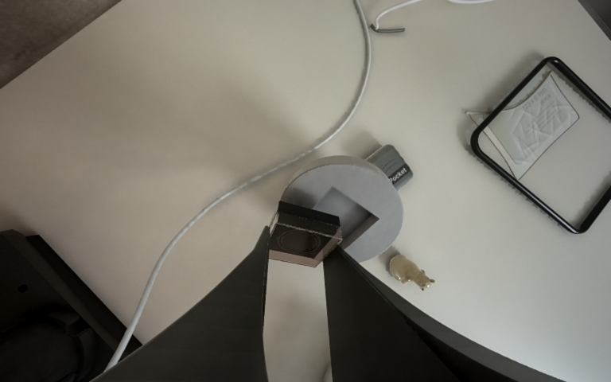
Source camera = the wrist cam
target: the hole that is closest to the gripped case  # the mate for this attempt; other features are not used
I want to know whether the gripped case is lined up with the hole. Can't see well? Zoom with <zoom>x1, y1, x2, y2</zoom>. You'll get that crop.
<zoom>190, 110, 430, 350</zoom>
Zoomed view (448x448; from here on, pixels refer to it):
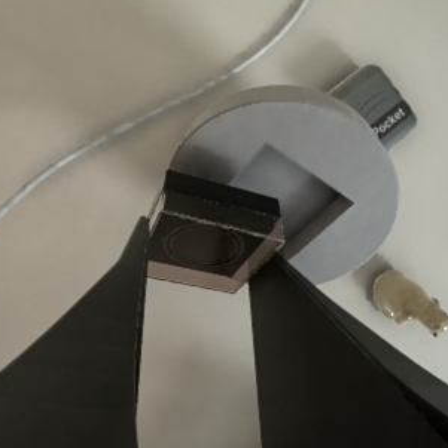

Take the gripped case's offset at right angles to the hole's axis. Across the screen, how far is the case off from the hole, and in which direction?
27.1 mm to the left

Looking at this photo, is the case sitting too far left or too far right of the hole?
It's sitting too far left.

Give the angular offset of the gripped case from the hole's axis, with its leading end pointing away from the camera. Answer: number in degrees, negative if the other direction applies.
-15

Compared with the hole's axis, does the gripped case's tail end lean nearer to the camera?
no

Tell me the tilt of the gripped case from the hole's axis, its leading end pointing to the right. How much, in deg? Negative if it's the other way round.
-8

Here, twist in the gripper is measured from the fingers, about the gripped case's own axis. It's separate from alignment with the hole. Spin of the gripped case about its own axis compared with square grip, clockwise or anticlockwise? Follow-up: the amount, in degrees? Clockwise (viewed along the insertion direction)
0°

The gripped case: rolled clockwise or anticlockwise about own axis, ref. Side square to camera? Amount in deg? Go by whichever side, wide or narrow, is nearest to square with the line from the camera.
clockwise, 18°

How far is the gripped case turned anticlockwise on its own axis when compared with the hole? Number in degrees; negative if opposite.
12

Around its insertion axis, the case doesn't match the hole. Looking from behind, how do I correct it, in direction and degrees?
Clockwise by 12°
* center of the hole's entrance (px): x=275, y=209
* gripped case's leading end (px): x=205, y=216
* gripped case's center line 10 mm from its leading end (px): x=204, y=239
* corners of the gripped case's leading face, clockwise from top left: x=167, y=167, x=279, y=197, x=233, y=254, x=139, y=233
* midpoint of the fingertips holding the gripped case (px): x=200, y=235
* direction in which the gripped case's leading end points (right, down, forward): [0.02, -0.68, 0.74]
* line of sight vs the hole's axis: 37°
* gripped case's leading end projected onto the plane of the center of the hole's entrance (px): x=209, y=199
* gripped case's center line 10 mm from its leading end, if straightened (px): x=200, y=234
